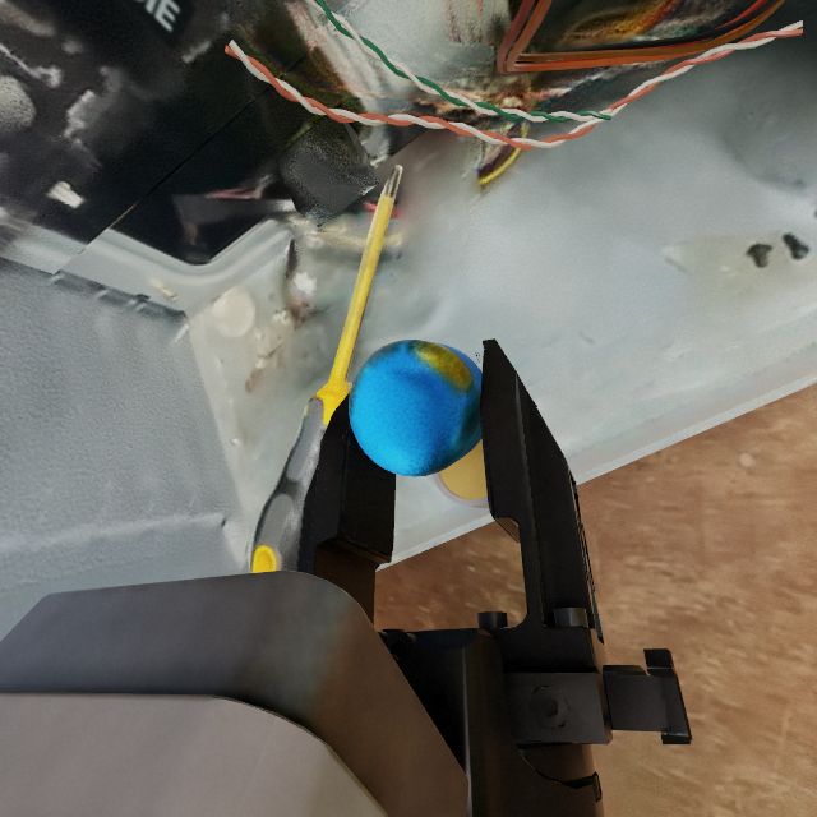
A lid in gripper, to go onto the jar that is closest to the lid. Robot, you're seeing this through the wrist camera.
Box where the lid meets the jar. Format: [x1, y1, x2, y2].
[310, 270, 600, 560]
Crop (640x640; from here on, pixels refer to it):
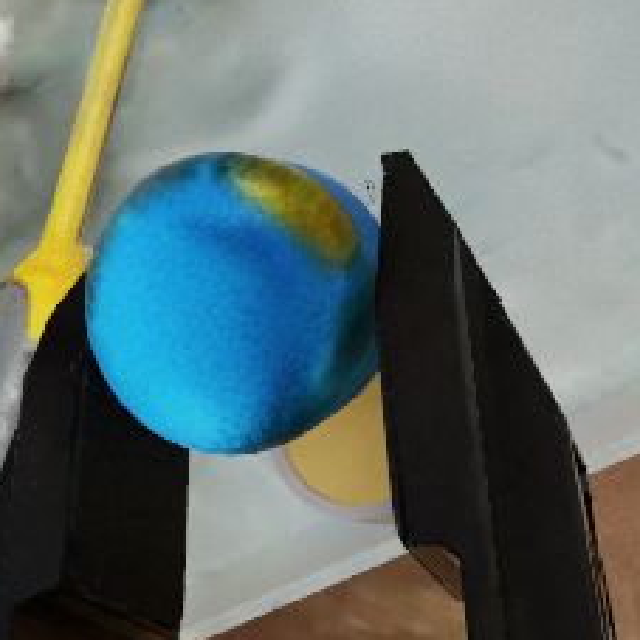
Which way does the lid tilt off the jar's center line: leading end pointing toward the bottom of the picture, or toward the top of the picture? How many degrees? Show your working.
Leading end at [266, 295]
10 mm back along its center line: [240, 301]
If it were straight, that would be at [237, 286]
The difference has a component of 14.0 px toward the bottom of the picture
At about 8.68 px/mm, that's 14.0 / 8.68 = 1.6 mm
Its back end leans asin(1.6 / 10) = 9° that way, so its leading end points toward the top of the picture
Answer: up, 9°
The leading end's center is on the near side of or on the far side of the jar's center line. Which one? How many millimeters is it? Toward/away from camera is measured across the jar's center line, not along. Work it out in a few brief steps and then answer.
Leading end at [266, 295], jar at [351, 428]
Gap along the axis ≈ 33.0 mm
Pushed straight on, it lands at [341, 317]
Its miss has a component of 23.8 px to the far side
Scale that way ≈ 6.42 px/mm
Offset = 23.8 / 6.42 = 3.7 mm
Answer: far side, 3.7 mm
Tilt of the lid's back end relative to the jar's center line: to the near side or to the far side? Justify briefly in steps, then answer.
Leading end at [266, 295]
10 mm back along its center line: [240, 301]
If it were straight, that would be at [237, 286]
The difference has a component of 4.8 px to the near side
At about 8.05 px/mm, that's 4.8 / 8.05 = 0.6 mm
Its back end leans asin(0.6 / 10) = 3° that way, so its leading end points to the far side
Answer: near side
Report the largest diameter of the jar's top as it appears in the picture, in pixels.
183 px
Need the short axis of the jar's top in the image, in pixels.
173 px
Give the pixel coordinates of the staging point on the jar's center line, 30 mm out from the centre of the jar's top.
[285, 430]
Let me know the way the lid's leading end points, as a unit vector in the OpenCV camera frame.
[0.35, -0.07, 0.94]
